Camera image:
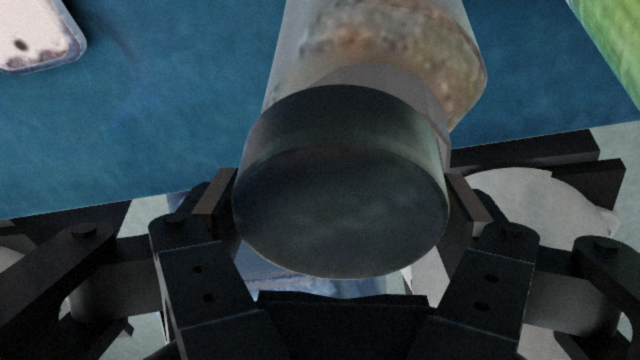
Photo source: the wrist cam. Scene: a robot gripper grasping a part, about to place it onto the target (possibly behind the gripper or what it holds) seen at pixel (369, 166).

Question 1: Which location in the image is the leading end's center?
(340, 163)
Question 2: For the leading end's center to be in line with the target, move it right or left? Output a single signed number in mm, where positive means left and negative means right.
-9.3
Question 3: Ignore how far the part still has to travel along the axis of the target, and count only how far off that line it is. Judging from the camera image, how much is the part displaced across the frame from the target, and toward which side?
9.3 mm toward the left
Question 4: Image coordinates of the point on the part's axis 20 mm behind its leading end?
(339, 212)
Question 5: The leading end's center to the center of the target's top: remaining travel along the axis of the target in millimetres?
6.7 mm
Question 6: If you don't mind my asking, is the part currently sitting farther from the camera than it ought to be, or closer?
closer
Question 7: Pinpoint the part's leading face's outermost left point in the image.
(245, 164)
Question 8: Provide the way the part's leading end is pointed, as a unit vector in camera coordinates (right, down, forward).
[0.04, -0.72, 0.69]
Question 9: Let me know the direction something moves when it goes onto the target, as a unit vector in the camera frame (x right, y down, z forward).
[0.05, -0.72, 0.69]
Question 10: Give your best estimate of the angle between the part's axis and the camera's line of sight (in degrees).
44 degrees
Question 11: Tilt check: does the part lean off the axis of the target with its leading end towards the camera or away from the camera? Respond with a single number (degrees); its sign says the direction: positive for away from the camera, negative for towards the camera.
0
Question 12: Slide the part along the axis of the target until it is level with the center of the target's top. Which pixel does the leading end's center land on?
(340, 149)
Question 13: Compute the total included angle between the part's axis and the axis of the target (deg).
0 degrees
